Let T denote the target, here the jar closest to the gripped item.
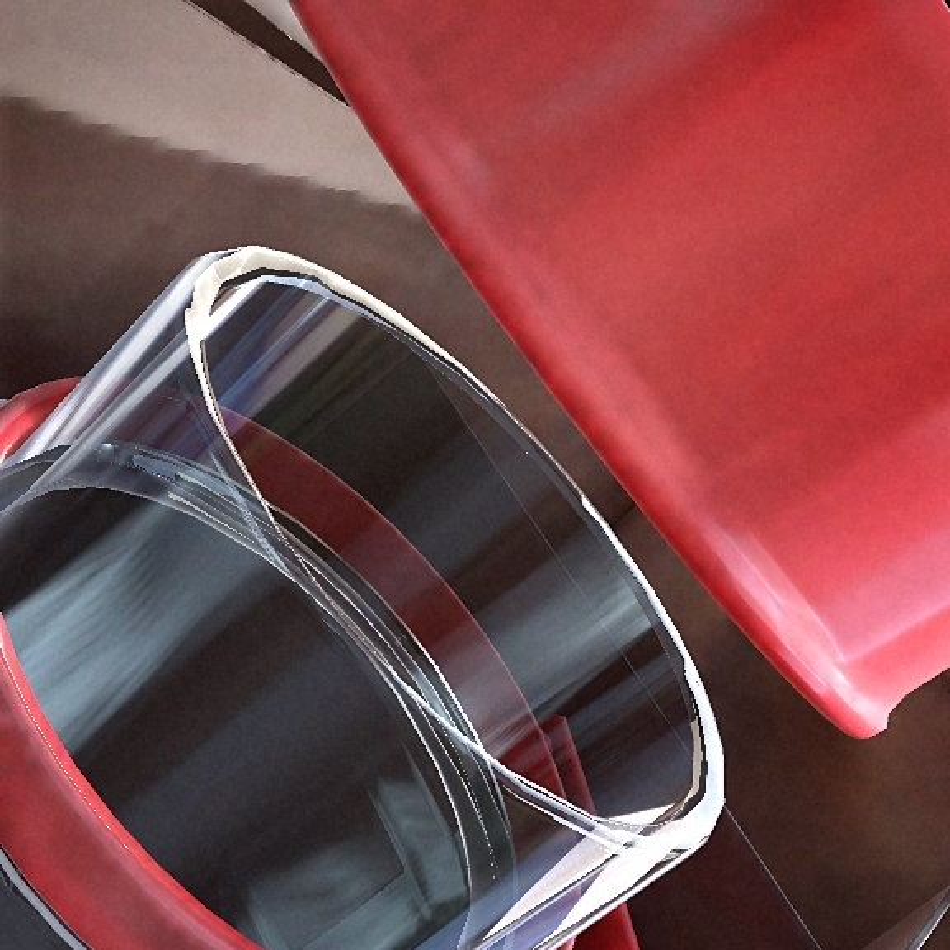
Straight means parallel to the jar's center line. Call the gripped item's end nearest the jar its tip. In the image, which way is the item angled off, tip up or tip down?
Tip up
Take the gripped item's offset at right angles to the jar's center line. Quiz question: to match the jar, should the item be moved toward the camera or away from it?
Away from it
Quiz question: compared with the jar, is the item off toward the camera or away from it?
Toward it
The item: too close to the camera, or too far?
Too close
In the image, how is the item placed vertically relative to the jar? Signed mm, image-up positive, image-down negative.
+9.0 mm
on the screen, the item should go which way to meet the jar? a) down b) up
a
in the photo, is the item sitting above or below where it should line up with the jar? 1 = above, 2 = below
1
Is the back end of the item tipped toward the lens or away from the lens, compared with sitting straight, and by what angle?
Away from the lens, 4.8°
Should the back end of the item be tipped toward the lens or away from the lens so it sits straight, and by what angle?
Toward the lens, 4.8°
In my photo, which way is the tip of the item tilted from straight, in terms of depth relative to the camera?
Toward the camera
